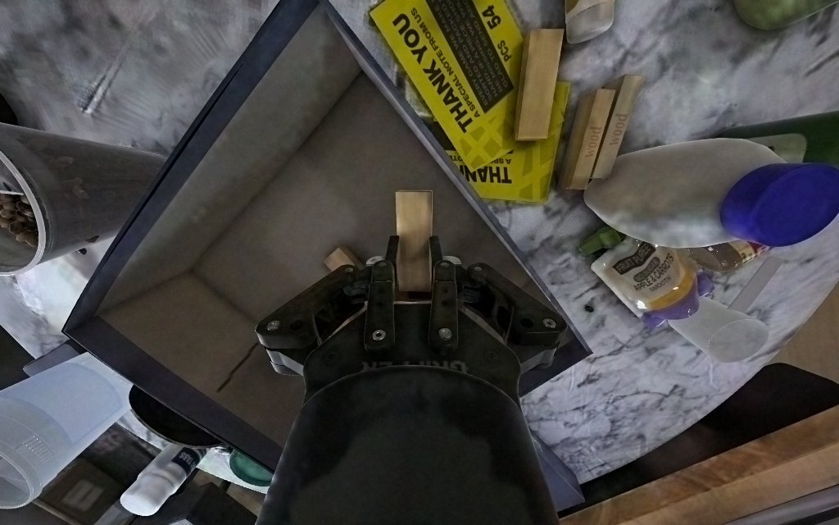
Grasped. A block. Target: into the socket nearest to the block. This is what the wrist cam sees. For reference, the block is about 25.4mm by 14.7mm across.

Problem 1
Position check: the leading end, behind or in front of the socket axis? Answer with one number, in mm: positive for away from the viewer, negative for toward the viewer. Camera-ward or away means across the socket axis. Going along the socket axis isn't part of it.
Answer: 5
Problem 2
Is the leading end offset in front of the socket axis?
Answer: no
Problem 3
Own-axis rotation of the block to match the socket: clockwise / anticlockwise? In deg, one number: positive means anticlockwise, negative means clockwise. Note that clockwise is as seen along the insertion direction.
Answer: -2.7
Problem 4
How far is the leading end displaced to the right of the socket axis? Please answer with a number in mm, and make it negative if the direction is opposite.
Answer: -6
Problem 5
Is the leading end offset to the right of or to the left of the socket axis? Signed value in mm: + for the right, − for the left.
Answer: -6
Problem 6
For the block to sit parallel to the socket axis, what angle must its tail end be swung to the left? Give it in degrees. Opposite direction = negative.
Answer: -0.6
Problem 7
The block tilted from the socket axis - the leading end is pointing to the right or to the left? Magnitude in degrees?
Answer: right, 0.6 degrees
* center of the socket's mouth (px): (423, 294)
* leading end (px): (415, 287)
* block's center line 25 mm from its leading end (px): (415, 258)
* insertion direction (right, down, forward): [0.00, 0.94, 0.34]
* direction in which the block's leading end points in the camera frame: [0.01, 0.94, 0.33]
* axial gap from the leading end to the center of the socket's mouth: 3 mm
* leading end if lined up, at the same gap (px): (423, 290)
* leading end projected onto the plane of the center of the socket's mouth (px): (415, 291)
